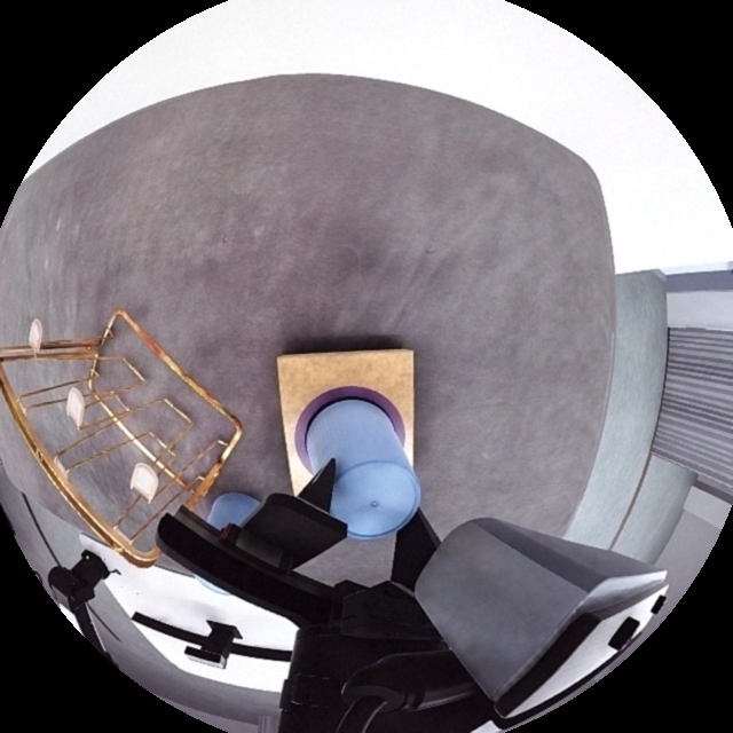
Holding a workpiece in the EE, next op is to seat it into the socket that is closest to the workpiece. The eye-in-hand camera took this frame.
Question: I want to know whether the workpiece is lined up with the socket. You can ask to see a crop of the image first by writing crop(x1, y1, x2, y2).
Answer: crop(230, 330, 440, 540)
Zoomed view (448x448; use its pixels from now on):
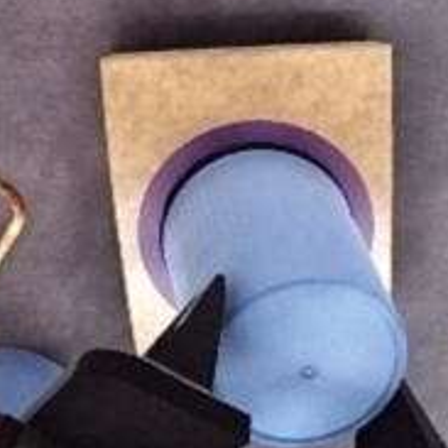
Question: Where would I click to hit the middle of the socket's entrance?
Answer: [257, 237]
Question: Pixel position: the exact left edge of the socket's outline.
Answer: [161, 253]
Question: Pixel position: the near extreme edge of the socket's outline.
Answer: [239, 143]
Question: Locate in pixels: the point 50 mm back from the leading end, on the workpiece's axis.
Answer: [276, 289]
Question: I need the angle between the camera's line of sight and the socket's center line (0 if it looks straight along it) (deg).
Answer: 23°
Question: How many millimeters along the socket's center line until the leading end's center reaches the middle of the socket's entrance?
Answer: Unclear from this far: roughly 0 to 8 mm. A closer look would settle it.
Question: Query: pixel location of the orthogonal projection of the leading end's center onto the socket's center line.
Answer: [258, 240]
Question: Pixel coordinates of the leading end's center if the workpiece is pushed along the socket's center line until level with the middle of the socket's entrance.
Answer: [259, 239]
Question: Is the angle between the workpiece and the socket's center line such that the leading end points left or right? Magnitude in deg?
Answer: Left, 3°
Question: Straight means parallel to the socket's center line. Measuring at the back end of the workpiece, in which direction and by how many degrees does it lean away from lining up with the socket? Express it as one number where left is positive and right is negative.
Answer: -3°
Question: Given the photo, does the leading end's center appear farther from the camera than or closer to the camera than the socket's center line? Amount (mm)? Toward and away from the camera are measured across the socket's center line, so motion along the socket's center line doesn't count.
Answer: Farther, 1.0 mm
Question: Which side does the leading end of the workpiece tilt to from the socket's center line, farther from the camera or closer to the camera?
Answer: Farther
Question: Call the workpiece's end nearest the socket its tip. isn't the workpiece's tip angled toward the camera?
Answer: no
